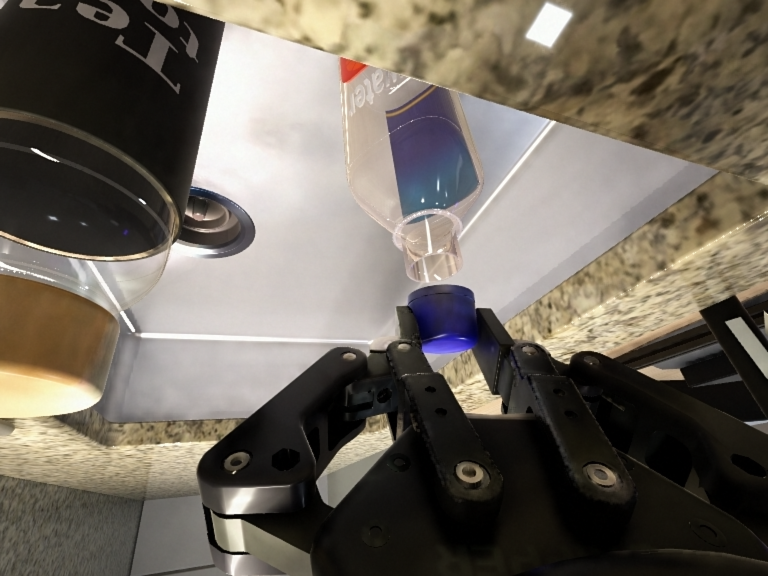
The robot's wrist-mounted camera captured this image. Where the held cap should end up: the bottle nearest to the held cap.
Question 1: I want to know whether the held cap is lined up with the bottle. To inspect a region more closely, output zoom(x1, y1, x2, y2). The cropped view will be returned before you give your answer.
zoom(340, 190, 510, 360)
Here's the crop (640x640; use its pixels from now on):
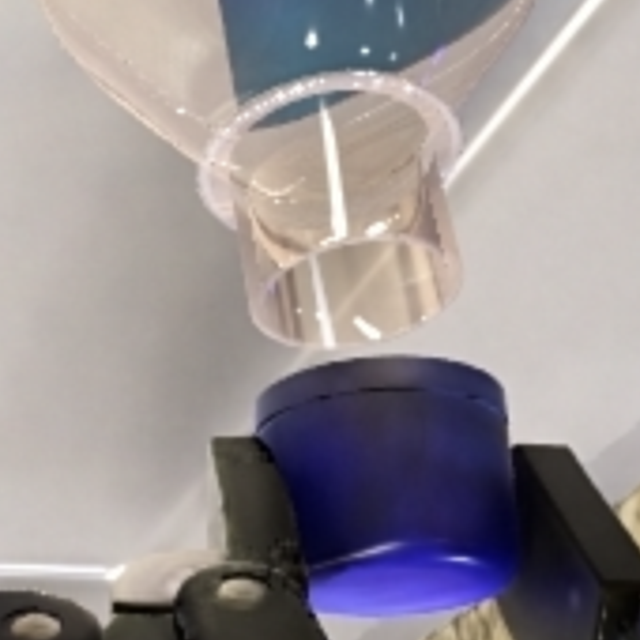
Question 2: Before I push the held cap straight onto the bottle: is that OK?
Not yet. Tilt the held cap's back end 6.7° right and 5.1° toward the camera, pivoting on its leading end. Move the held cap 12.9 mm toward the camera. Then slide it straight on.
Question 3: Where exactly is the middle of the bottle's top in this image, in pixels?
(356, 294)
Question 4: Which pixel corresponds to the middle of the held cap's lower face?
(377, 404)
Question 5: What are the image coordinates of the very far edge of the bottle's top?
(367, 345)
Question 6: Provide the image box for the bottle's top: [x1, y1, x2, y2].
[250, 231, 462, 349]
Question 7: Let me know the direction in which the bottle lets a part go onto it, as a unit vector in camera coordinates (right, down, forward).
[-0.10, -0.86, 0.49]
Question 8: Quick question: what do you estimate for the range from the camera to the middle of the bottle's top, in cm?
16.4 cm
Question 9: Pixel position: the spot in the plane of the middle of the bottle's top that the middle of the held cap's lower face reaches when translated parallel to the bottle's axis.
(365, 347)
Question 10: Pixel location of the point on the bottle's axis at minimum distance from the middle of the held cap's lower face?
(369, 354)
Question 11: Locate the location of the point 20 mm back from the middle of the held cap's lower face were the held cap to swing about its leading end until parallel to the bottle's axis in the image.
(408, 556)
